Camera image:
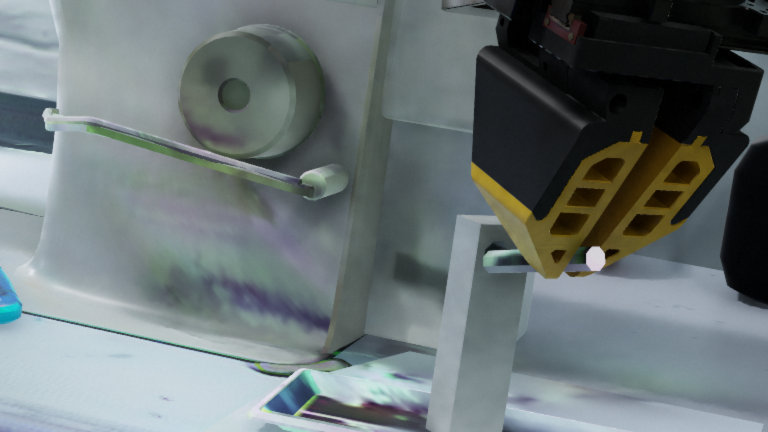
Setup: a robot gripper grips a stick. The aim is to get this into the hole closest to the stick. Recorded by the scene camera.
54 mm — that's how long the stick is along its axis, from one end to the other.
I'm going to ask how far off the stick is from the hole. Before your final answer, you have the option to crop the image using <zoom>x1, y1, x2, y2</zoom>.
<zoom>430, 210, 530, 310</zoom>
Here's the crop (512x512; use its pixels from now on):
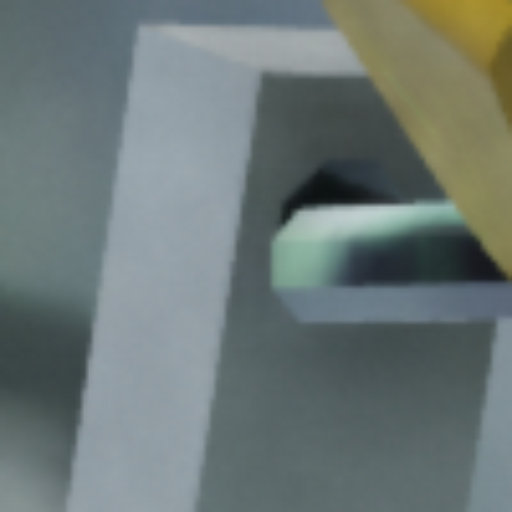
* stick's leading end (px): (318, 265)
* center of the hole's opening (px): (341, 235)
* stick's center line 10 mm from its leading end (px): (409, 263)
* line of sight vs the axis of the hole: 38 degrees
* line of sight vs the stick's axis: 35 degrees
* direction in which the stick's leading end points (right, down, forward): [-0.52, 0.04, 0.85]
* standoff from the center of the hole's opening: 4.0 mm
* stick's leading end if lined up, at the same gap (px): (376, 250)
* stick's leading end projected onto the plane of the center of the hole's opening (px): (283, 251)
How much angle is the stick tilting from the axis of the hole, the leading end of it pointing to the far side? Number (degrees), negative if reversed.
+5
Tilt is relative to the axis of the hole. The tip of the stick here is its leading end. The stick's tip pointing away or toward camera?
away
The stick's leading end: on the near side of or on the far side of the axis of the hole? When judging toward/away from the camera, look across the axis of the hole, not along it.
near side
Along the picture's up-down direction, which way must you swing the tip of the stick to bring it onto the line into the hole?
Upward
